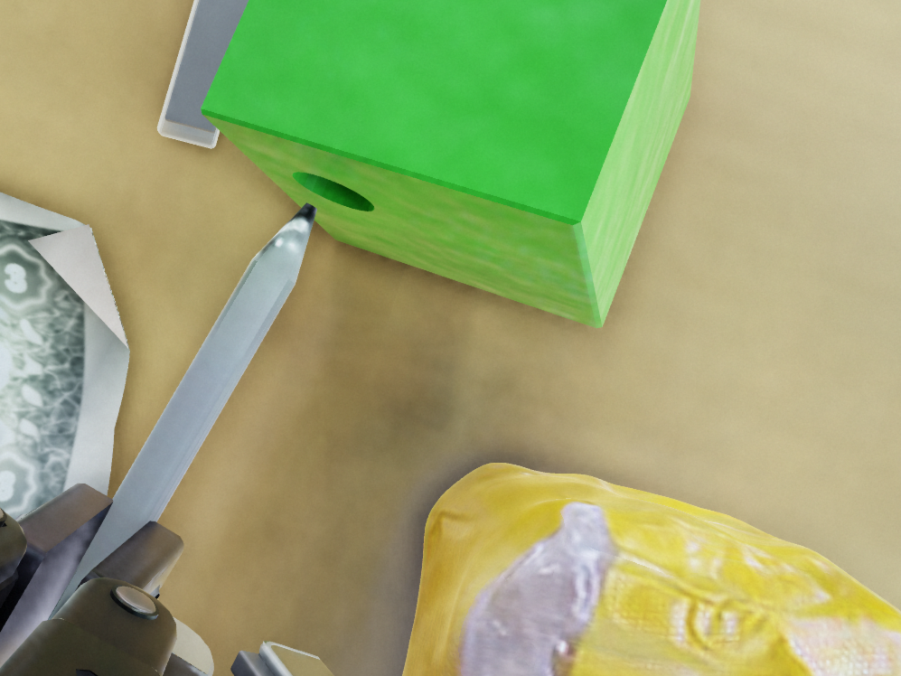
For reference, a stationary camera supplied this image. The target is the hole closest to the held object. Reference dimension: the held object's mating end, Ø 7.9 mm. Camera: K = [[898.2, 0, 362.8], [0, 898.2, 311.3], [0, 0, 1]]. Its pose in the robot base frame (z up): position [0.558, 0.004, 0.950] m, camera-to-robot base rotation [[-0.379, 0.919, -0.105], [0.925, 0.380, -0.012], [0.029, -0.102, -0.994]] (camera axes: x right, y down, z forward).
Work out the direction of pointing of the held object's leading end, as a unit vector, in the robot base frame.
[-0.99, 0.12, 0.07]
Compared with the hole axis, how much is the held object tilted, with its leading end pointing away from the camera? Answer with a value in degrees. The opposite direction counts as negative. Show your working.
If it were straight, the held object would be seen about 79° from end-on
It's seen about 84° from end-on
Its rear end leans 84 - 79 = 5° further from the camera, so its leading end points nearer to the camera
Answer: -5
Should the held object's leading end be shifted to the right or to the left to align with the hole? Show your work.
Leading end at [311, 205], hole at [333, 192]
Gap along the axis ≈ 2.8 mm
Pushed straight in, it lands at [318, 189]
Its miss has a component of 14.6 px to the left
Scale that way ≈ 6.41 px/mm
Offset = 14.6 / 6.41 = 2.3 mm
Answer: Right
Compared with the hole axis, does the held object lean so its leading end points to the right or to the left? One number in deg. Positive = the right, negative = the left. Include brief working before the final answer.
Leading end at [311, 205]
50 mm back along its center line: [153, 483]
If it were straight, that would be at [185, 504]
The difference has a component of 38.1 px to the left
At about 6.54 px/mm, that's 38.1 / 6.54 = 5.8 mm
Its rear end leans asin(5.8 / 50) = 7° that way, so its leading end points to the right
Answer: 7
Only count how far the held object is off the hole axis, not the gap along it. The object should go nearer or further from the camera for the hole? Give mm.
Nearer, 2.8 mm.
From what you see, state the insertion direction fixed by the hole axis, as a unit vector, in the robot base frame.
[-1.00, 0.00, 0.00]
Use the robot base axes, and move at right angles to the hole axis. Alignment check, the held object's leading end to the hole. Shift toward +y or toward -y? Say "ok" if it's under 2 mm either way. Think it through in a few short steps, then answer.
Move to the right ≈ 2.3 mm, along [0.00, 0.99, -0.10]
Move further from the camera ≈ -2.8 mm, along [0.00, -0.10, -0.99]
y: 2.3 × 0.99 + -2.8 × -0.1 = 2.6 mm
Answer: +y
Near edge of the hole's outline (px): [337, 182]
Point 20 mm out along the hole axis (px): [283, 310]
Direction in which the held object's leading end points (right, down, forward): [0.49, -0.87, 0.03]
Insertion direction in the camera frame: [0.38, -0.92, 0.10]
